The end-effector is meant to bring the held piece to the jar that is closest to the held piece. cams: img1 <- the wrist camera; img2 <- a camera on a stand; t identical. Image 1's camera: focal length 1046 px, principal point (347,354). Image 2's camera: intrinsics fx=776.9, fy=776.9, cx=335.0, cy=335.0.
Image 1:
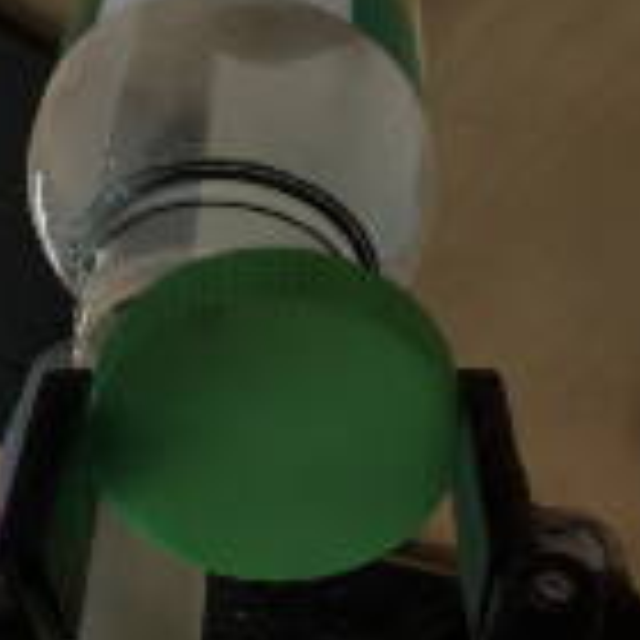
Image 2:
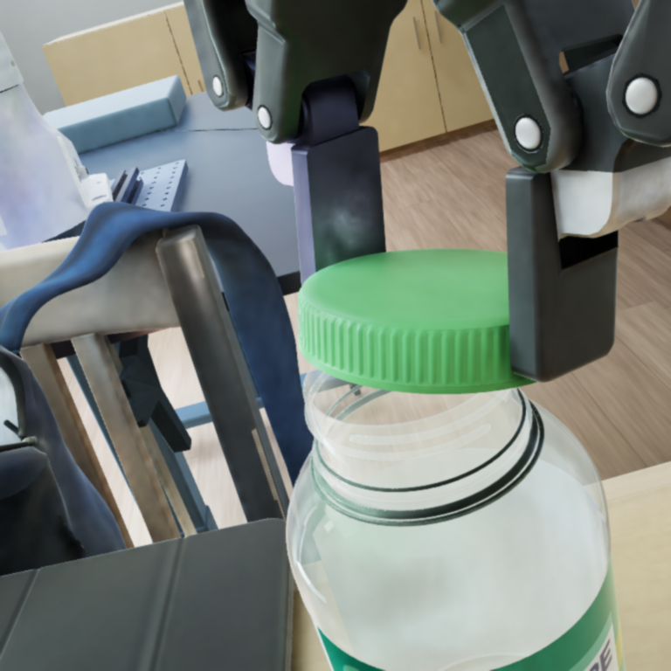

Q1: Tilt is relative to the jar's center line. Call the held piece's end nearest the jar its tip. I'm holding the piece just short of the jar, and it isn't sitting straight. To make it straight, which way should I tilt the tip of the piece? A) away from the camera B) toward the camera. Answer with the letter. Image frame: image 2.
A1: A
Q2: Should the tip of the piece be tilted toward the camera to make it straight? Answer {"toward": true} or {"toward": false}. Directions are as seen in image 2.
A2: {"toward": false}
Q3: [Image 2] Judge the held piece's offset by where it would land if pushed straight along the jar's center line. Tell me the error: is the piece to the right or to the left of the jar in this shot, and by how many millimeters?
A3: To the right, 8.9 millimeters
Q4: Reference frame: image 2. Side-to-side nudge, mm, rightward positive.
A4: -8.9 mm
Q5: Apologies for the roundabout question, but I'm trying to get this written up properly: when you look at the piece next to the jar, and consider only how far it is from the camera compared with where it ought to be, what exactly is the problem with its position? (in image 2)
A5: It's too close to the camera
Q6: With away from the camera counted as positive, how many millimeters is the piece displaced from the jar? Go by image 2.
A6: -6.8 mm
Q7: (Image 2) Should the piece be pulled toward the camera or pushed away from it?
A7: pushed
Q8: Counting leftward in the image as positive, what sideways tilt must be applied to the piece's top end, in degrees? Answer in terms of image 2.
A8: 12°
